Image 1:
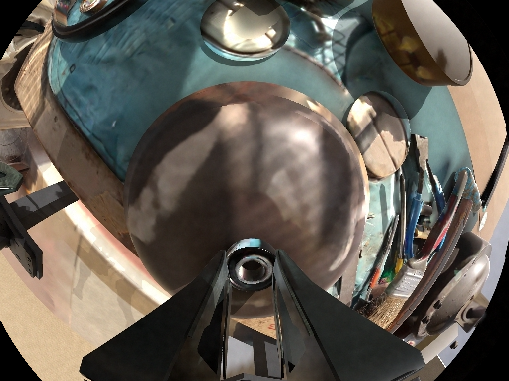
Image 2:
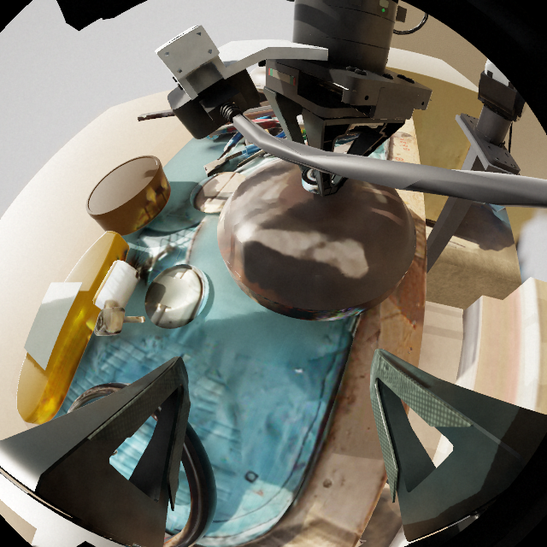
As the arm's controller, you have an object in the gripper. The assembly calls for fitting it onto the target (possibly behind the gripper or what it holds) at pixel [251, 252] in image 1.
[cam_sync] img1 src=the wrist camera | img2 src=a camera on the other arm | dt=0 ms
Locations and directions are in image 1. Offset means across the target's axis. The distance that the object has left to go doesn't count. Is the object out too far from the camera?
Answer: Yes

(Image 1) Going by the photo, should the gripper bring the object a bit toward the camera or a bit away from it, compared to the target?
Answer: A bit toward the camera, 1.2 mm.

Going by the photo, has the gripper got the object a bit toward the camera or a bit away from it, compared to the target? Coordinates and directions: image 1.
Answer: A bit away from the camera, 1.2 mm.

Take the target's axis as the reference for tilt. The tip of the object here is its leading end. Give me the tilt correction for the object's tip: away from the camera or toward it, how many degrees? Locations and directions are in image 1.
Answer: Toward the camera, 4°
